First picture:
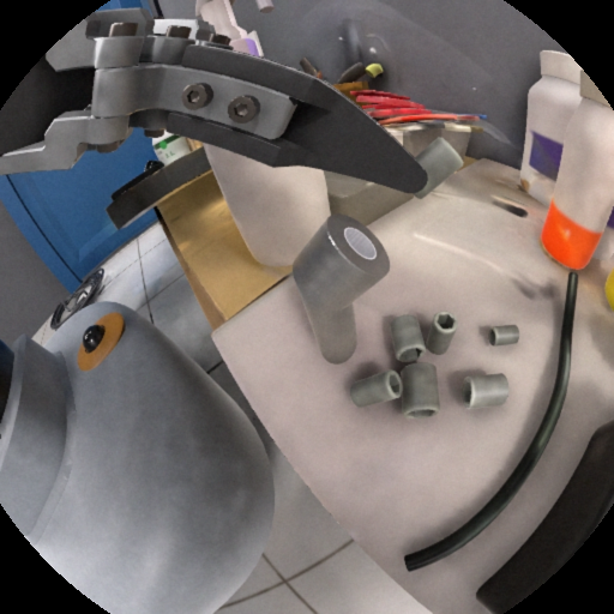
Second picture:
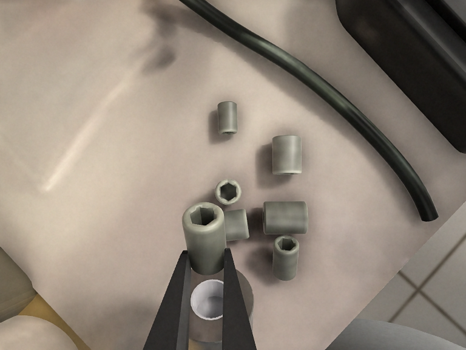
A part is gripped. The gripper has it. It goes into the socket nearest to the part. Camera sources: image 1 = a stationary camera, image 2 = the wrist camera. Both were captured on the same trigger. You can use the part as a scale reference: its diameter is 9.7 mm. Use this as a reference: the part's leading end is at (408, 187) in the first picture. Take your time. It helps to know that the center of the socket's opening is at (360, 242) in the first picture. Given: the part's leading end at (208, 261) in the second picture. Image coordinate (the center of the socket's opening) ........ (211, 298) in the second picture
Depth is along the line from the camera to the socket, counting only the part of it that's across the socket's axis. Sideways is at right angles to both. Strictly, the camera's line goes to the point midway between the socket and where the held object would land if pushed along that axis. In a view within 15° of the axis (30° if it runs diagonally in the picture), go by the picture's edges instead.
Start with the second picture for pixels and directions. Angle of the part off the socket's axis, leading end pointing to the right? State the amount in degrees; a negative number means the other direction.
0
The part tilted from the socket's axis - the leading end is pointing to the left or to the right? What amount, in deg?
0°
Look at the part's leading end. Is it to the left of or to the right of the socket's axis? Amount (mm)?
0.5 mm right
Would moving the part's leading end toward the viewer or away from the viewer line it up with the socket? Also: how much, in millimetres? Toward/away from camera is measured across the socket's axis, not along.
2.3 mm away
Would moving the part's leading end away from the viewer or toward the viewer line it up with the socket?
away
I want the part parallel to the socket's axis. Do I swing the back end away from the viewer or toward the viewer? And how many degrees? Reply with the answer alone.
5° toward
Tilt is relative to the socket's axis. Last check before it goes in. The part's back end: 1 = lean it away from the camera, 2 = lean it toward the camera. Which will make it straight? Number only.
2
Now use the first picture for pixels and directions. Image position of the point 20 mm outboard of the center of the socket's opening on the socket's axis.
(403, 200)
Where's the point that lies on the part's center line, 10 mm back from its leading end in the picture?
(434, 164)
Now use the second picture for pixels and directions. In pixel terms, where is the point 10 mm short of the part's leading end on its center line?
(205, 234)
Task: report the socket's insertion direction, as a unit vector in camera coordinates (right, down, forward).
[0.02, 0.74, 0.67]
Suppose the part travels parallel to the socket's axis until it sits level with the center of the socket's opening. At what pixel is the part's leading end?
(214, 305)
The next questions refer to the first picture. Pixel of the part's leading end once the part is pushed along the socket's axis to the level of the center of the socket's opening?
(355, 240)
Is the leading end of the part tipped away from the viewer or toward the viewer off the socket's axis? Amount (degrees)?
3° toward
